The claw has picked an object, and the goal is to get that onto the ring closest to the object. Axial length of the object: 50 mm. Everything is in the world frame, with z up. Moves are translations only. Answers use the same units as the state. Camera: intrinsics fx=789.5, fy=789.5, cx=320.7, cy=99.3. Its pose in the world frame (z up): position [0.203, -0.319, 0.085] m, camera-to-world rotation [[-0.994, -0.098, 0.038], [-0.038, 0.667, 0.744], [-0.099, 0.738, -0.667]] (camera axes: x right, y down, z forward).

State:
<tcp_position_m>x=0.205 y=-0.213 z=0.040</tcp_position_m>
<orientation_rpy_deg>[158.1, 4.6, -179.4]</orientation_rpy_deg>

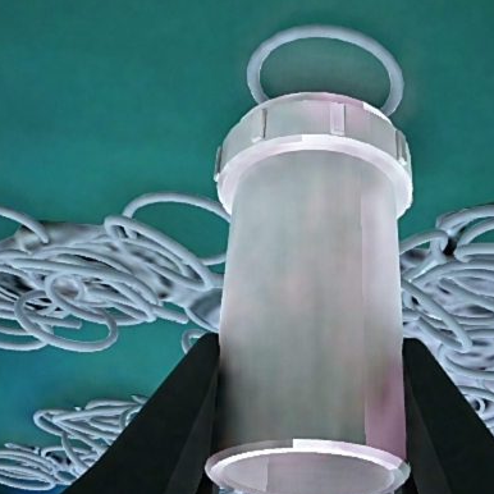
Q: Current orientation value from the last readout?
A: [158.1, 4.6, -179.4]
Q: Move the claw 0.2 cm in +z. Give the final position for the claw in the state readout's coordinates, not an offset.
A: x=0.205 y=-0.213 z=0.042
